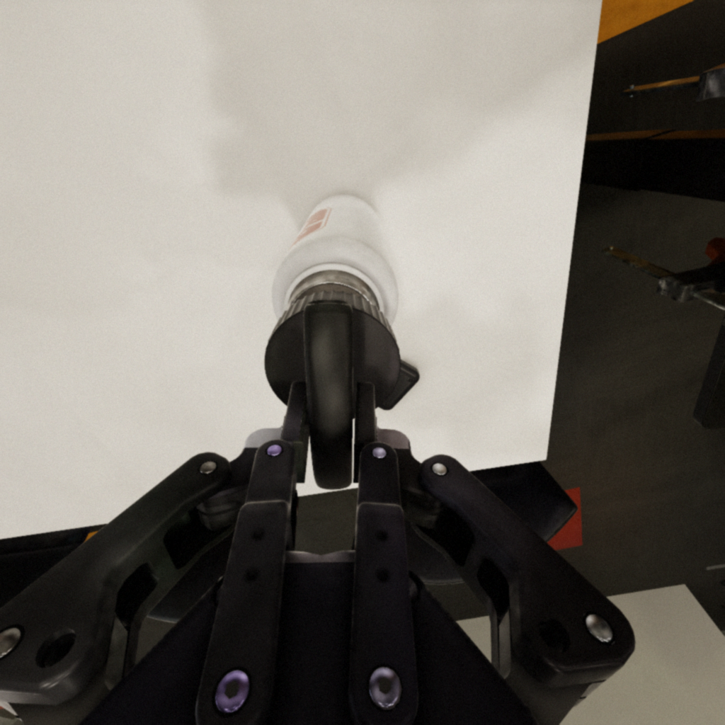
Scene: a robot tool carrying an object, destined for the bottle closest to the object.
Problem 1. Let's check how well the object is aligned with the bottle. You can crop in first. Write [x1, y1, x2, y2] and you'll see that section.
[230, 260, 470, 500]
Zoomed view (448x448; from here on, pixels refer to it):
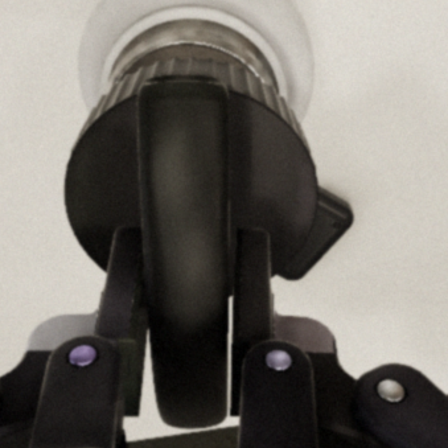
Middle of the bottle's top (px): (190, 122)
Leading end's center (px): (194, 165)
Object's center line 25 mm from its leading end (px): (192, 210)
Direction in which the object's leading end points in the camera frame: [-0.05, -0.51, 0.86]
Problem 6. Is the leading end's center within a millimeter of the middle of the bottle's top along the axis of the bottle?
No
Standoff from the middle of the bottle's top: 27 mm
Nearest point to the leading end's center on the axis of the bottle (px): (185, 164)
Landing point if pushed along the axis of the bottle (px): (199, 124)
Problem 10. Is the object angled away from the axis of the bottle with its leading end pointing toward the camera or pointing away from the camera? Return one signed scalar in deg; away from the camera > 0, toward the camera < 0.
+3.3
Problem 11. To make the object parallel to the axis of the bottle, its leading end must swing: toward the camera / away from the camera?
Toward
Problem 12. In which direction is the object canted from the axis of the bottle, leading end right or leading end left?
Left
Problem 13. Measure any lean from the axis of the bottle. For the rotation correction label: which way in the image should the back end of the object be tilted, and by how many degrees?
Left, 1.6°
